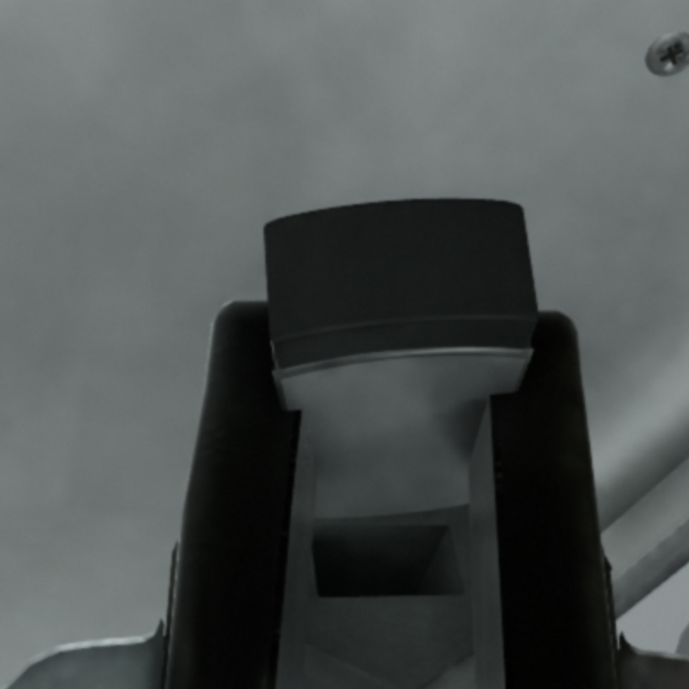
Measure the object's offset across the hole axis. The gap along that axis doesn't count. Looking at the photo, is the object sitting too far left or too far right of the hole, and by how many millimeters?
Too far left, 3.7 mm
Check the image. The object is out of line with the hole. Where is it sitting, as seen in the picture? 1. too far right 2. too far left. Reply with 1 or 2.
2
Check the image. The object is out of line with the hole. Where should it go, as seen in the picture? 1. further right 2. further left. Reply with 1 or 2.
1
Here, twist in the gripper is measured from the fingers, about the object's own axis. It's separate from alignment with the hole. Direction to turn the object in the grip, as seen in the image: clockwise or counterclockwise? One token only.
clockwise
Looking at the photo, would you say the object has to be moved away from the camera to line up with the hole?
Yes
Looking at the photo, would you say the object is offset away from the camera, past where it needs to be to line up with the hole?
No
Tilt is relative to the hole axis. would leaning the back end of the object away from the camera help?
yes
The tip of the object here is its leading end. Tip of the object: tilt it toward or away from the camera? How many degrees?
Toward, 26.5°
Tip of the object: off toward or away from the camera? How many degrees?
Away, 26.5°
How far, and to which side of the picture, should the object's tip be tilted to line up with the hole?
3.7° to the left
